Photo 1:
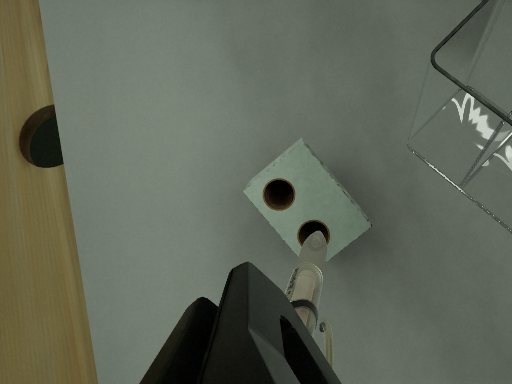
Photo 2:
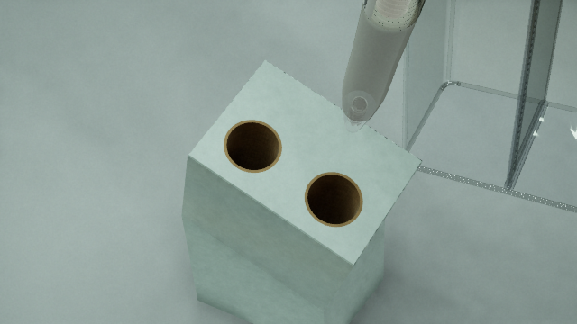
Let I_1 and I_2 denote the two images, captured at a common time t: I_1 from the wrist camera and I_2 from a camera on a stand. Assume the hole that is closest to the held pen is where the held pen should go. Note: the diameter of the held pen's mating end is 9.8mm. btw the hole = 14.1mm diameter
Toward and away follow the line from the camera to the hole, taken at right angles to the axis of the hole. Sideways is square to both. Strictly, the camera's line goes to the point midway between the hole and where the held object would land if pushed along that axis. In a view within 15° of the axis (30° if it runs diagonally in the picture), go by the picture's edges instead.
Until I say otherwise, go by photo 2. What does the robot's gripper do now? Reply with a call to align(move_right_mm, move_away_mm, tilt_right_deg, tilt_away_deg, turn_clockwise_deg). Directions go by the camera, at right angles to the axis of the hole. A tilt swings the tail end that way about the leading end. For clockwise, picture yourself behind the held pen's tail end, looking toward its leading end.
align(3.7, -6.0, 3, 5, 0)
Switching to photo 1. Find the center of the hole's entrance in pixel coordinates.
(313, 235)
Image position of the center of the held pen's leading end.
(318, 234)
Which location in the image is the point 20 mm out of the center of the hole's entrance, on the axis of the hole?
(314, 245)
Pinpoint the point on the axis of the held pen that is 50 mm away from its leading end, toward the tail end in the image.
(308, 271)
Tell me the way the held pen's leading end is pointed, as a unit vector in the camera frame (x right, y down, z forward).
[0.17, -0.18, 0.97]
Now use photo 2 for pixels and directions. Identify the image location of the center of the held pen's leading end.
(352, 126)
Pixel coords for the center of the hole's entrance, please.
(333, 199)
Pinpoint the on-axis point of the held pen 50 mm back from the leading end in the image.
(386, 23)
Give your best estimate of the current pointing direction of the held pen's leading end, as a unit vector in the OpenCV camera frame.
[-0.06, 0.35, 0.93]
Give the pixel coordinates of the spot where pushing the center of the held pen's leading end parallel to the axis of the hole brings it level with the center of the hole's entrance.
(330, 174)
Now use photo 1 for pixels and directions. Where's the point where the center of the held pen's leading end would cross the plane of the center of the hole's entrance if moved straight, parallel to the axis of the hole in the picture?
(316, 221)
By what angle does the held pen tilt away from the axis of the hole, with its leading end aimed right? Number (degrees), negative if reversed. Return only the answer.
6
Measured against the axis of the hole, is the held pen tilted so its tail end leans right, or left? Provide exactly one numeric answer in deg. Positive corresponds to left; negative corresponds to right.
6
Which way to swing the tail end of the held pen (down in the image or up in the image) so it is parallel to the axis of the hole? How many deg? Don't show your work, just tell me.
Up, 2°
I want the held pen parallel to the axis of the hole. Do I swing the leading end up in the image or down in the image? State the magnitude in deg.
Down, 2°
